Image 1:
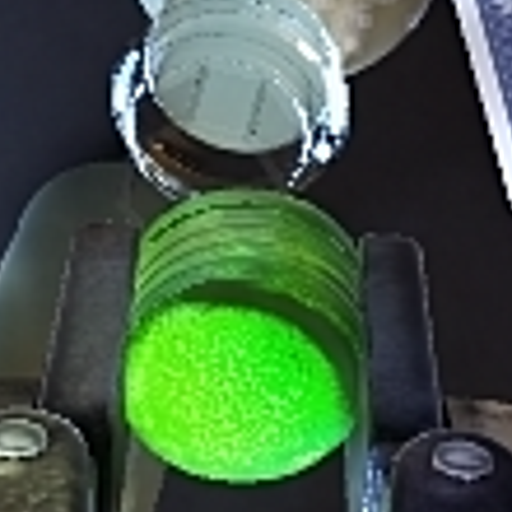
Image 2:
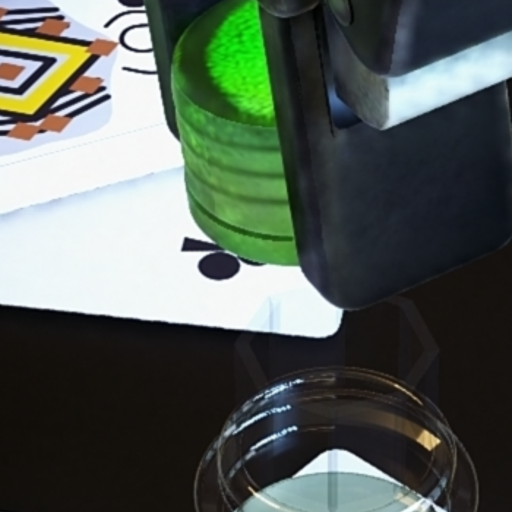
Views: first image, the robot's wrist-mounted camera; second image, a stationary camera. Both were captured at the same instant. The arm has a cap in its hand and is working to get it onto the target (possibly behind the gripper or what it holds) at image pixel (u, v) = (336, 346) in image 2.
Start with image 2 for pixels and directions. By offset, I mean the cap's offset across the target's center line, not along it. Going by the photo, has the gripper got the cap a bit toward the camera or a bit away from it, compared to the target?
A bit away from the camera, 7 mm.
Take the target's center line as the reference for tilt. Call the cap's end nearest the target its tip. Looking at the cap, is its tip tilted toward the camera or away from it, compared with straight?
toward
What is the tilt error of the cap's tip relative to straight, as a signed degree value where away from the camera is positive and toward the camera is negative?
-5°
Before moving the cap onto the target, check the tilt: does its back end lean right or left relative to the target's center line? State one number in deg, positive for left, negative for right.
6
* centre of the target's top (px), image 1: [203, 195]
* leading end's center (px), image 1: [246, 289]
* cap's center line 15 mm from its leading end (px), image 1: [243, 371]
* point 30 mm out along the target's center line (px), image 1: [153, 356]
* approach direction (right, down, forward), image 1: [0.07, -0.53, 0.85]
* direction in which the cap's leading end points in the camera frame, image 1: [-0.05, -0.49, 0.87]
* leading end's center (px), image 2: [316, 189]
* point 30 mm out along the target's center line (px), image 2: [337, 120]
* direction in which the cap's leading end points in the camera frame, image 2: [0.10, 0.78, 0.62]
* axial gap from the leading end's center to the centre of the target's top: 15 mm
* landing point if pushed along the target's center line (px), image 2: [316, 298]
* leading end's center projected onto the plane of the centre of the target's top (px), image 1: [265, 214]
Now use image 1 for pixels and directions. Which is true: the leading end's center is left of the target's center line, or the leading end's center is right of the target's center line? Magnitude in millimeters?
right, 7 mm
